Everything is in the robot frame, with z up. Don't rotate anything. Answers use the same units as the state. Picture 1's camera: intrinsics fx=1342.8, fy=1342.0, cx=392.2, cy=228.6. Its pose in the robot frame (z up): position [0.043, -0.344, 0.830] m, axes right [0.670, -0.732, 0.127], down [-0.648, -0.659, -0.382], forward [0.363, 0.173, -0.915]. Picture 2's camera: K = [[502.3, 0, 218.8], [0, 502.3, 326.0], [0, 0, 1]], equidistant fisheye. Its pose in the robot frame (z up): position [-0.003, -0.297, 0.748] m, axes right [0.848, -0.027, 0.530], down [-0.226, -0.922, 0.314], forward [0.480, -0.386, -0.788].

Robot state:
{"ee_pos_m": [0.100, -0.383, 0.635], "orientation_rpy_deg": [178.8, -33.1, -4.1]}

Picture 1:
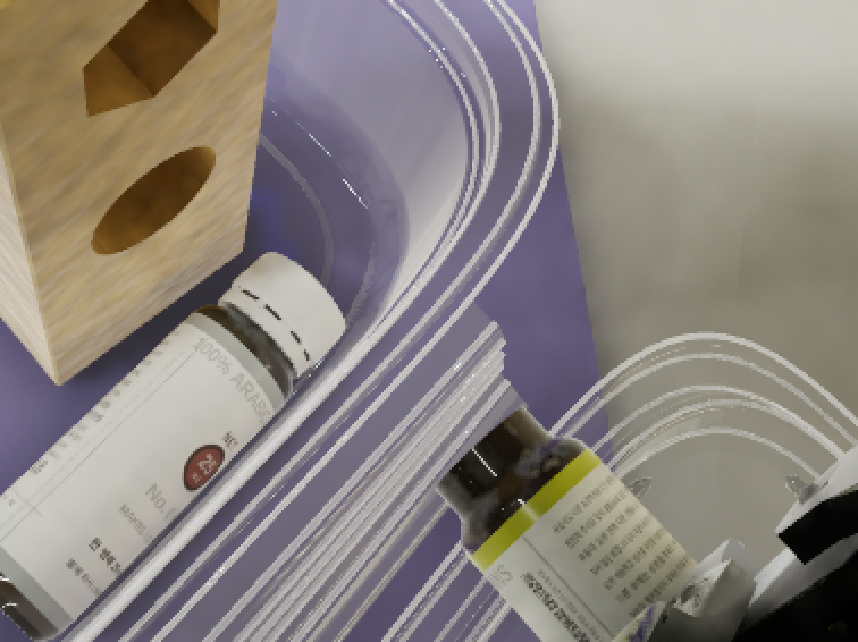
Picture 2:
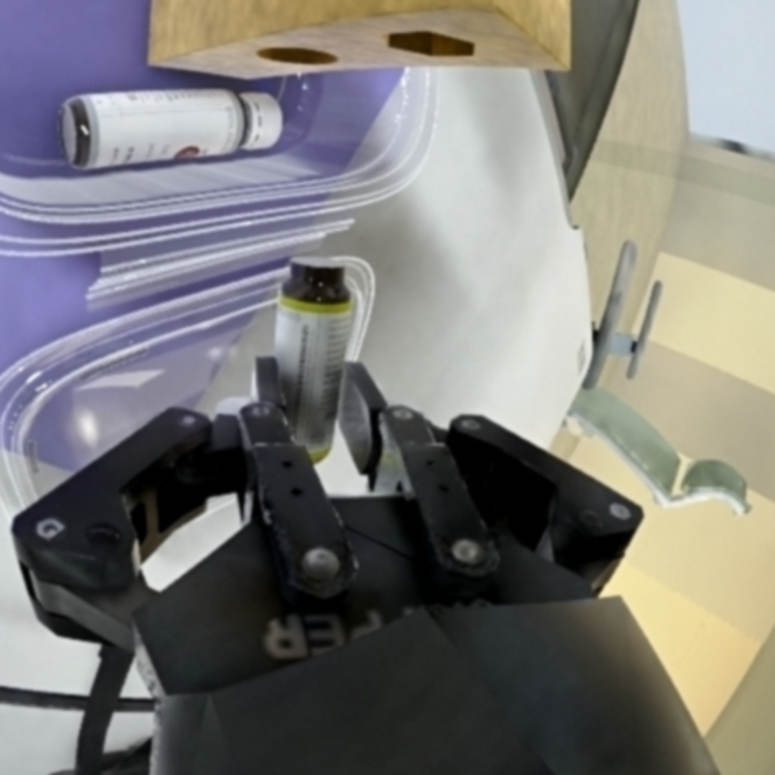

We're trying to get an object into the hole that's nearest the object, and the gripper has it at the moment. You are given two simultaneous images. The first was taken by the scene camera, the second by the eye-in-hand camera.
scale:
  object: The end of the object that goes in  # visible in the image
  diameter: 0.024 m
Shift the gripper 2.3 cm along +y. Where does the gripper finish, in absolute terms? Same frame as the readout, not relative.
[0.100, -0.360, 0.635]
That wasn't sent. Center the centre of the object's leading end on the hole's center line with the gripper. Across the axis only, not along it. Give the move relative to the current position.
[-0.011, 0.001, -0.004]
